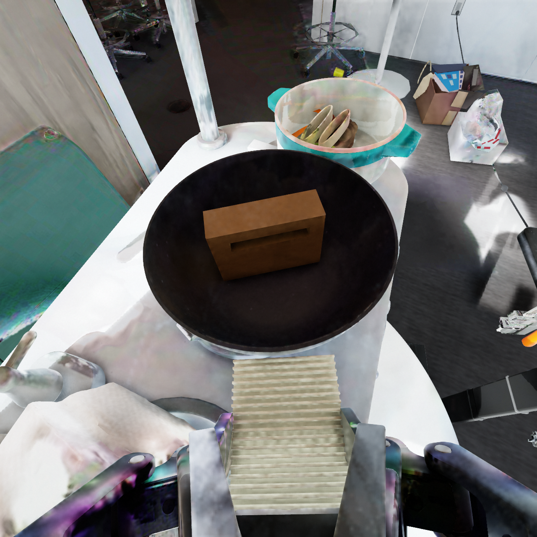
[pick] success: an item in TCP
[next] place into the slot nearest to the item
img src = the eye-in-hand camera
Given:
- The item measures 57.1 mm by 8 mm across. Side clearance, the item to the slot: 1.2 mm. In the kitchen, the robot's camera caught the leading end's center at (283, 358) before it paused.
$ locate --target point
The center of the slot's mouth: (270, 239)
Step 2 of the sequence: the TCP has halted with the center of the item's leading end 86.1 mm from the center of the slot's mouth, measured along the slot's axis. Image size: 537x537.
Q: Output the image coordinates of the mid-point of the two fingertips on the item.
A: (287, 426)

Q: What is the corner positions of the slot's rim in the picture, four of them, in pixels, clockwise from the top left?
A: (228, 243), (309, 227), (309, 236), (231, 251)

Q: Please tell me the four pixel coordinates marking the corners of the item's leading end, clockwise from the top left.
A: (232, 359), (334, 354), (333, 357), (235, 363)

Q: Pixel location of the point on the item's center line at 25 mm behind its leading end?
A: (285, 406)

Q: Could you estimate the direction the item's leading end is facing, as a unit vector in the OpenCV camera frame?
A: [-0.03, -0.85, 0.52]

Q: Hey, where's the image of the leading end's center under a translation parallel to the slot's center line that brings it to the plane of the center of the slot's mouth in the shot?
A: (257, 241)

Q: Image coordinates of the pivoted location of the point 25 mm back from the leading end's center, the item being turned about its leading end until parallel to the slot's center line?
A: (293, 405)

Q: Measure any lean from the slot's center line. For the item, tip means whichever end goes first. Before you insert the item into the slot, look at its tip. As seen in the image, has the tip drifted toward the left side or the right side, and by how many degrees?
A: The right side, 9 degrees

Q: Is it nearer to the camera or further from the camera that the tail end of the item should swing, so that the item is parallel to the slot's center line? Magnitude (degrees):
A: 0°
